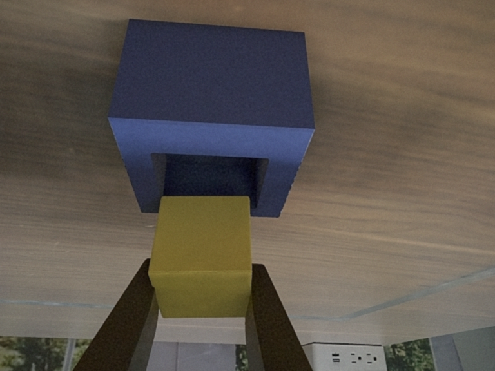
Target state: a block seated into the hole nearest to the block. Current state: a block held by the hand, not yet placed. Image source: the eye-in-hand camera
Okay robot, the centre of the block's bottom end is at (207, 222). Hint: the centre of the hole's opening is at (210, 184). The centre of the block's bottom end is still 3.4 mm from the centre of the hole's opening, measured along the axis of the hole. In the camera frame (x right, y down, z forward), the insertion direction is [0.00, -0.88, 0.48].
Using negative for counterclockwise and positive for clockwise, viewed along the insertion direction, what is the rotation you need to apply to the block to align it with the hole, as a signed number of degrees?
+4°

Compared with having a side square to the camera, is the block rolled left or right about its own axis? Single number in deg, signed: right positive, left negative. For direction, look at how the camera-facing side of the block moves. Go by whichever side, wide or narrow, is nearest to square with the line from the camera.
-5

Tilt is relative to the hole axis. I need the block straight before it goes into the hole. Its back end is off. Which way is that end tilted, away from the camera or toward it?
Toward the camera.

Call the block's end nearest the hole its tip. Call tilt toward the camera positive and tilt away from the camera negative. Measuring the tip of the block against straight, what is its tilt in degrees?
-14°

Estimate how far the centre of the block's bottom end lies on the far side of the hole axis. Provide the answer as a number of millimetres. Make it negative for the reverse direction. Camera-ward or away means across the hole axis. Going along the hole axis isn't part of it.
17.4

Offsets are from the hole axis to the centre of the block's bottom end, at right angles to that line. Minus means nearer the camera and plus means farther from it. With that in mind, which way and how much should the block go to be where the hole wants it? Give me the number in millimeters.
-17.4 mm

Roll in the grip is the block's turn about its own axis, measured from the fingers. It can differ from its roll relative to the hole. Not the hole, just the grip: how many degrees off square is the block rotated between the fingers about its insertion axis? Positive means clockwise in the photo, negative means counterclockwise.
-5°

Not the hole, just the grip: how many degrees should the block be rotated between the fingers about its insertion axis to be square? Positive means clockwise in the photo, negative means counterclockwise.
5°

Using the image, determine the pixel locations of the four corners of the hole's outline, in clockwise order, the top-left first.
(149, 152), (269, 158), (256, 208), (162, 205)

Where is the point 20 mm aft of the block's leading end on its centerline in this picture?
(204, 281)

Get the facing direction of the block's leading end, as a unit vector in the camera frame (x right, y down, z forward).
[-0.02, -0.73, 0.69]

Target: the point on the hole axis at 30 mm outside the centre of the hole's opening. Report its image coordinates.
(204, 298)

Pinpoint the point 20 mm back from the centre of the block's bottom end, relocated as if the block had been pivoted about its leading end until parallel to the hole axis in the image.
(204, 288)

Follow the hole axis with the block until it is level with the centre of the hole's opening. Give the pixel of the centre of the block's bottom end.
(208, 211)
